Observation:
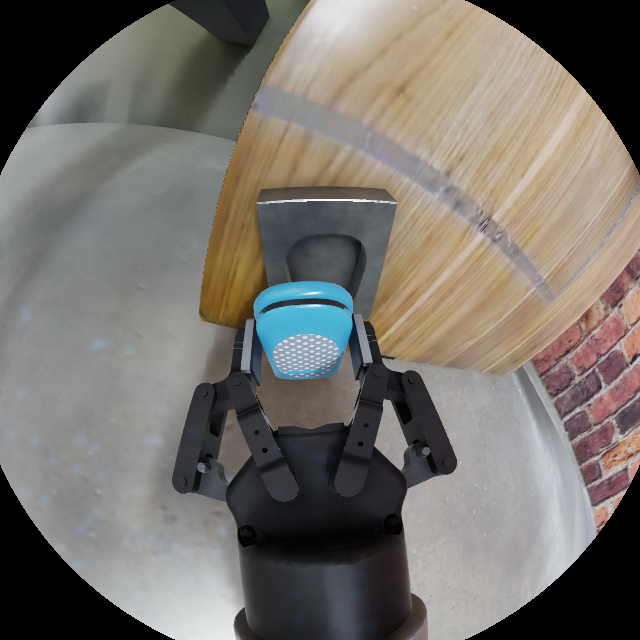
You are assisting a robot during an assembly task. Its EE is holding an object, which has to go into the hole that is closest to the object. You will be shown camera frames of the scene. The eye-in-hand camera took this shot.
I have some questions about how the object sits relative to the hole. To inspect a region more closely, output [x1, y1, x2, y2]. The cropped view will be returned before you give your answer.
[170, 170, 390, 390]
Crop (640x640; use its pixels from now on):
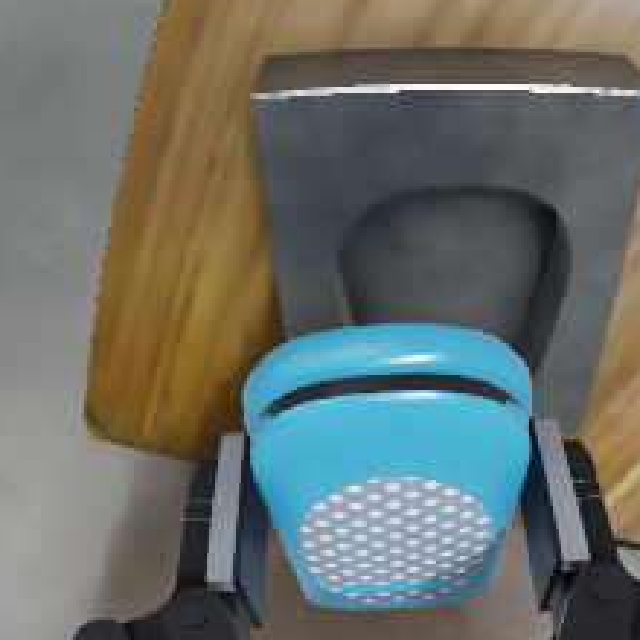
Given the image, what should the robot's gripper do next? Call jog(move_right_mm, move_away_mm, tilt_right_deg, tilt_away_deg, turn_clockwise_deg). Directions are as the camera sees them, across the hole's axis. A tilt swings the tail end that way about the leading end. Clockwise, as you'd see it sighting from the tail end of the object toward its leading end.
jog(18.6, 2.1, 2, -10, 0)
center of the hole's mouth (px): (452, 311)
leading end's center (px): (388, 428)
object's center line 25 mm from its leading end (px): (394, 533)
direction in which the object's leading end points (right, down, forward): [-0.08, -0.86, 0.50]
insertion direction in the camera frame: [-0.10, -0.76, 0.64]
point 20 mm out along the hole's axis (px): (462, 364)
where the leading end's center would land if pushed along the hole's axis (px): (380, 314)
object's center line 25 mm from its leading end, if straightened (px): (395, 523)
